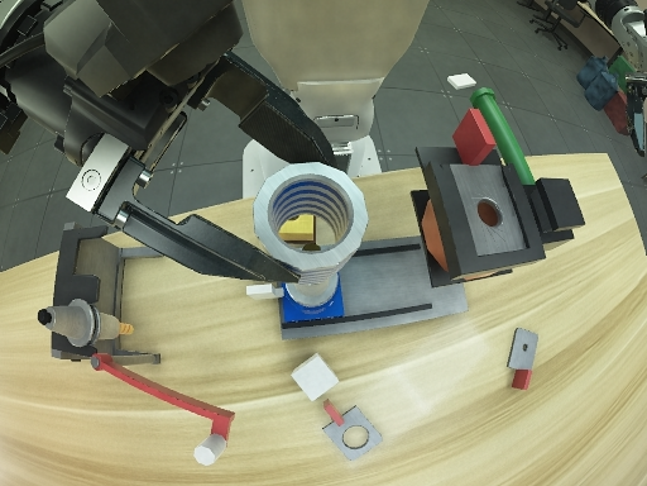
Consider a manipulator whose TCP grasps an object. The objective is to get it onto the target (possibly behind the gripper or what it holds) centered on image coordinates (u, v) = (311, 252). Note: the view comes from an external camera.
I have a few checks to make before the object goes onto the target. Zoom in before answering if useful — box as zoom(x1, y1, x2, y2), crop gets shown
zoom(230, 190, 360, 320)
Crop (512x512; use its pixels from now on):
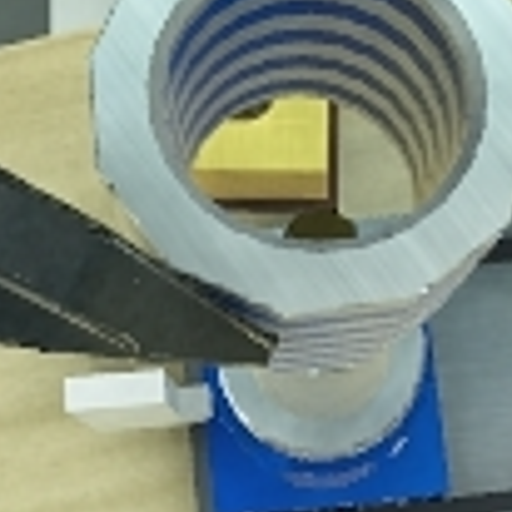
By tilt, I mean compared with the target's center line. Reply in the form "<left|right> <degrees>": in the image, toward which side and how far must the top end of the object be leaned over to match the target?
left 4
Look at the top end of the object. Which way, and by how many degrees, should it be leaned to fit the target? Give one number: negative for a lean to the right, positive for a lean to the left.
+4°
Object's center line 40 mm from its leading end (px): (316, 99)
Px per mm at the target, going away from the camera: 6.7
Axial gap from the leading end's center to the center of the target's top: 6.4 mm
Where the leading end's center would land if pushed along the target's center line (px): (300, 221)
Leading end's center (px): (299, 207)
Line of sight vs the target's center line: 17 deg
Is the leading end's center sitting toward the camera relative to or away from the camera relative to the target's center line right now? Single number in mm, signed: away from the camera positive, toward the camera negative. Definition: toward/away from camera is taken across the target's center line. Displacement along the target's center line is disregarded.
4.0
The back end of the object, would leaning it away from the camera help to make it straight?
Yes
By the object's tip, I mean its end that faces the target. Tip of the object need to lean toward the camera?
Yes
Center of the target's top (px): (319, 246)
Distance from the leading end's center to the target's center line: 4.8 mm
